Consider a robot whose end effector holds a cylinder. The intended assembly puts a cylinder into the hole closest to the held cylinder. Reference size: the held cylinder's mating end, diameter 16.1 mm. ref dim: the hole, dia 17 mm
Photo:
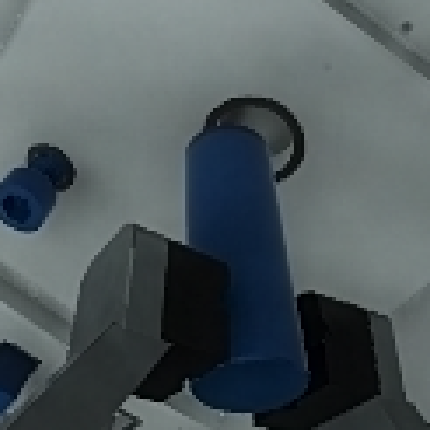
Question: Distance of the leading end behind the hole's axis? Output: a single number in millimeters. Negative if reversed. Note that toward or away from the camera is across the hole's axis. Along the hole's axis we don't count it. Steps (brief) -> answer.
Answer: Leading end at [227, 155], hole at [253, 142]
Gap along the axis ≈ 14.1 mm
Pushed straight in, it lands at [239, 121]
Its miss has a component of 16.4 px toward the viewer
Scale that way ≈ 4.13 px/mm
Offset = 16.4 / 4.13 = 4.0 mm
=> -4.0
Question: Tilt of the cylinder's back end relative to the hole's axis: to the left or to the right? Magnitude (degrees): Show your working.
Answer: Leading end at [227, 155]
30 mm back along its center line: [237, 279]
If it were straight, that would be at [191, 254]
The difference has a component of 51.8 px to the right
At about 6.62 px/mm, that's 51.8 / 6.62 = 7.8 mm
Its back end leans asin(7.8 / 30) = 15° that way, so its leading end points to the left
=> 15° right
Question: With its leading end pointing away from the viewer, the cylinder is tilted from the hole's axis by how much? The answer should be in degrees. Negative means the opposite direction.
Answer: -6
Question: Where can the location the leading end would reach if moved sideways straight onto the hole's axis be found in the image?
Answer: [242, 178]
